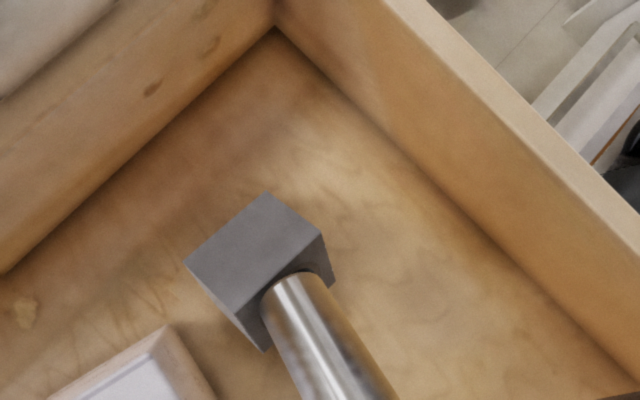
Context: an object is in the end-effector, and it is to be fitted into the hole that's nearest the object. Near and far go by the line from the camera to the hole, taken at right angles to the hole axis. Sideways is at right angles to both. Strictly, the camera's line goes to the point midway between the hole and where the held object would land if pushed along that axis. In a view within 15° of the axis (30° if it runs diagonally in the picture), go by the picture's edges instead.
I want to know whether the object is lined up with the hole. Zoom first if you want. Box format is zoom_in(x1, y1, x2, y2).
zoom_in(160, 140, 420, 400)
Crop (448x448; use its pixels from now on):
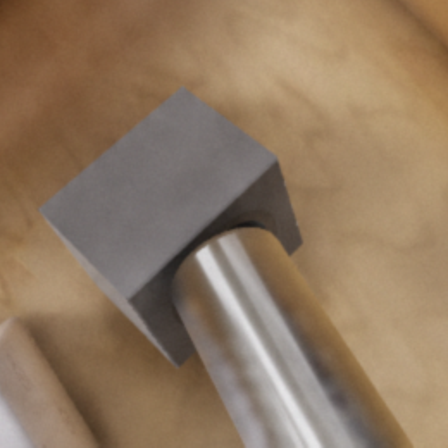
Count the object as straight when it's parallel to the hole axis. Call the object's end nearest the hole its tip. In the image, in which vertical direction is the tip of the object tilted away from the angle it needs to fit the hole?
Up
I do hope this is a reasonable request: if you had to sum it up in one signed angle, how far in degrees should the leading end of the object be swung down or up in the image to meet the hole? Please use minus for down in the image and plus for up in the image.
-15°
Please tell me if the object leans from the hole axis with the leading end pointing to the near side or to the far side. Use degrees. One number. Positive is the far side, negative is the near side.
7
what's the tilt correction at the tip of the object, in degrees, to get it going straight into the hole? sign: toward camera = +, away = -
+7°
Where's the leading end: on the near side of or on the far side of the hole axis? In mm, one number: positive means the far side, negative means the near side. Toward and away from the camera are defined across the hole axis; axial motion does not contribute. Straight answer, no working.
-13.2
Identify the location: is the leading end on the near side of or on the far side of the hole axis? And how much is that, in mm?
near side, 13.2 mm
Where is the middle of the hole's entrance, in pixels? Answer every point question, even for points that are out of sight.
x=226, y=268
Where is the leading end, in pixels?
x=223, y=267
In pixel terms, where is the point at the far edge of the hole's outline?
x=245, y=285
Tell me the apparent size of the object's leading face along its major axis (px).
120 px
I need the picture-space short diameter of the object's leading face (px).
66 px
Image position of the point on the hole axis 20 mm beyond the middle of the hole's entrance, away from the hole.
x=287, y=321
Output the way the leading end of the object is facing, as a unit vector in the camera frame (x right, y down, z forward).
[-0.46, -0.60, 0.65]
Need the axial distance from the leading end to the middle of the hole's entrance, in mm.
6.1 mm
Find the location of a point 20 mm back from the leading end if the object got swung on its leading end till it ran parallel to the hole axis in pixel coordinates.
x=289, y=324
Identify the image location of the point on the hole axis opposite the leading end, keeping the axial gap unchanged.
x=244, y=284
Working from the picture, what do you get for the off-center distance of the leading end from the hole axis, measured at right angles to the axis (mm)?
13.2 mm
